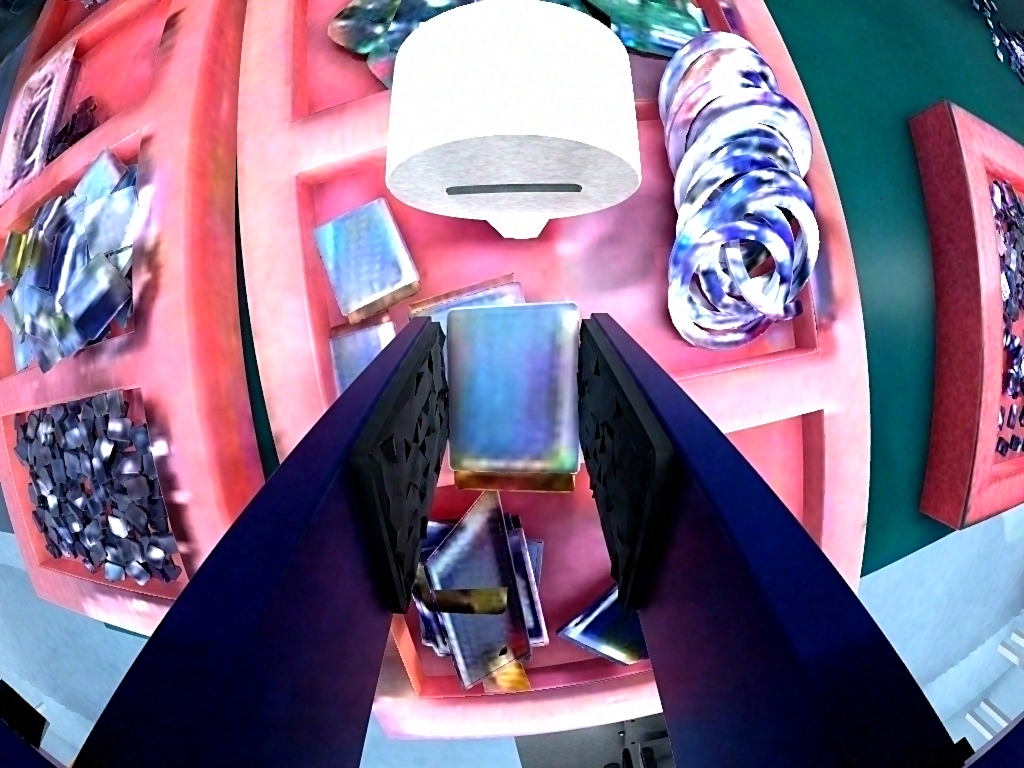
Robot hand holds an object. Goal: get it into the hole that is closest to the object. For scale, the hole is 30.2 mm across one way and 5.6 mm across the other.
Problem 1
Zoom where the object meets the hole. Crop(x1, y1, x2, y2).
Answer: crop(310, 120, 820, 630)
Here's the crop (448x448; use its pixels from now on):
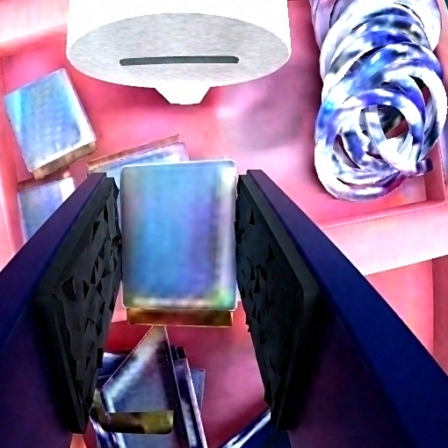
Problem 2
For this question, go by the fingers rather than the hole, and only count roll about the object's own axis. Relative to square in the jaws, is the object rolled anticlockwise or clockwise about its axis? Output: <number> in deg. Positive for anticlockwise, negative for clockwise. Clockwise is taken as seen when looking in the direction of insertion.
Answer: 2
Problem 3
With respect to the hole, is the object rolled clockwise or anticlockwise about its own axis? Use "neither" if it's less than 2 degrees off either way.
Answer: neither
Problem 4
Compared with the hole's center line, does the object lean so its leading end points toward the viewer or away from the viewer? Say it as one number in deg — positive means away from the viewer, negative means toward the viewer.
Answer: 0
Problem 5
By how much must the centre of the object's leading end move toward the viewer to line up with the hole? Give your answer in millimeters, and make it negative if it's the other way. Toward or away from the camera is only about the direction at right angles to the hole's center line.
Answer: -2.9
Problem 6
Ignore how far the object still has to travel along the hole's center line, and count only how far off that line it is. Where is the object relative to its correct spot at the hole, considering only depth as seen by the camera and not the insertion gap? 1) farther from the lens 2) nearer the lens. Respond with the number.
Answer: 2
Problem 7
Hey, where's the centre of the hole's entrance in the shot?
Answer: [178, 59]
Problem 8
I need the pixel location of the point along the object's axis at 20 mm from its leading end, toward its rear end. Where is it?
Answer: [179, 244]
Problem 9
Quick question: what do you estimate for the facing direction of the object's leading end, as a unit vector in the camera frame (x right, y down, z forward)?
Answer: [-0.01, -1.00, -0.09]
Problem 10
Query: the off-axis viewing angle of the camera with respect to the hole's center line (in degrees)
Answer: 70
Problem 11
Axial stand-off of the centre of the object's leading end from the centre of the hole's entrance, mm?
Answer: 25.8 mm
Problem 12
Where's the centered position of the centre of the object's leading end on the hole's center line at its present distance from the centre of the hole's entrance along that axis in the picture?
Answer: [179, 160]
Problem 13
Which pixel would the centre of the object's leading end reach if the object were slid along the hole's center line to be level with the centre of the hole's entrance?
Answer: [177, 56]
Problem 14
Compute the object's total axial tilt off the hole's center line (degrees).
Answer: 0
